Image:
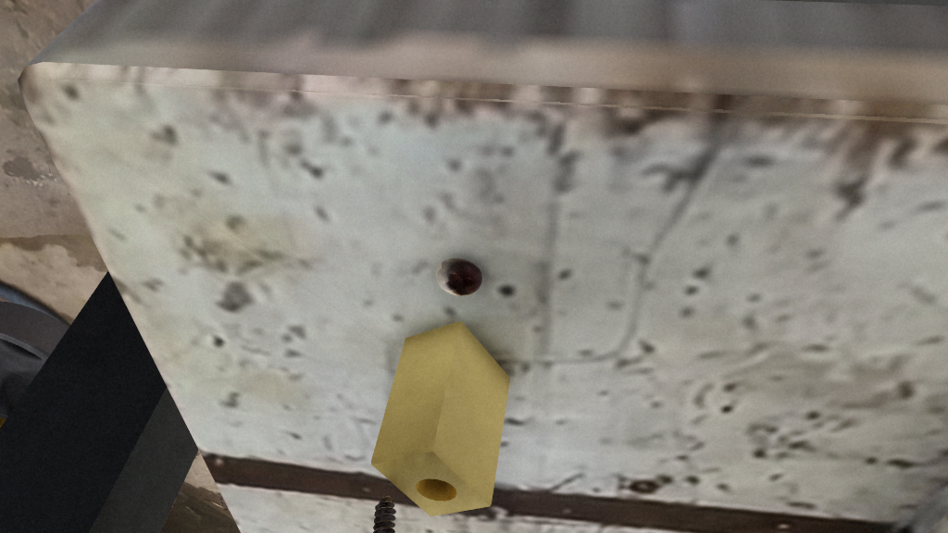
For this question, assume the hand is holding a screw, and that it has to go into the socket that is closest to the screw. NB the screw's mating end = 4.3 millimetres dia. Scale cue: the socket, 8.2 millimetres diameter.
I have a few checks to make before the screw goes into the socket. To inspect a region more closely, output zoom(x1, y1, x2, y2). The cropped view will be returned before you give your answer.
zoom(320, 323, 530, 533)
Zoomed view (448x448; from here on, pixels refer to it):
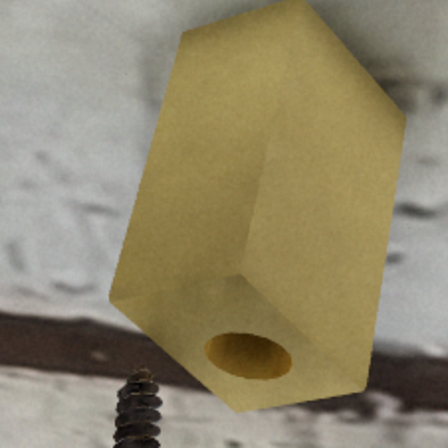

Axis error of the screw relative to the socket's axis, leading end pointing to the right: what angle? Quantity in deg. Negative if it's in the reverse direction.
-9

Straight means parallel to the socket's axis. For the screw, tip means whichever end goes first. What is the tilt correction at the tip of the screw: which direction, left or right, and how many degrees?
Right, 9°

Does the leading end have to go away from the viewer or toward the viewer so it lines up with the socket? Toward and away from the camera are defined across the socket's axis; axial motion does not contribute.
toward

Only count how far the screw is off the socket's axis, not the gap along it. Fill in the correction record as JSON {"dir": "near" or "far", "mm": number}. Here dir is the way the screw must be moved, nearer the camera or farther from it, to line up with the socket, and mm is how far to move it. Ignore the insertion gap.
{"dir": "near", "mm": 6}
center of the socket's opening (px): x=248, y=356
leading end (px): x=140, y=368
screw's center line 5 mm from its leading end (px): x=136, y=417
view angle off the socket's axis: 61 deg
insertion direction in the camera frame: [0.15, -0.70, 0.70]
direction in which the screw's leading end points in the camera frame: [-0.01, -0.71, 0.71]
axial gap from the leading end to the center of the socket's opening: 0.0 cm
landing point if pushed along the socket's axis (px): x=141, y=364
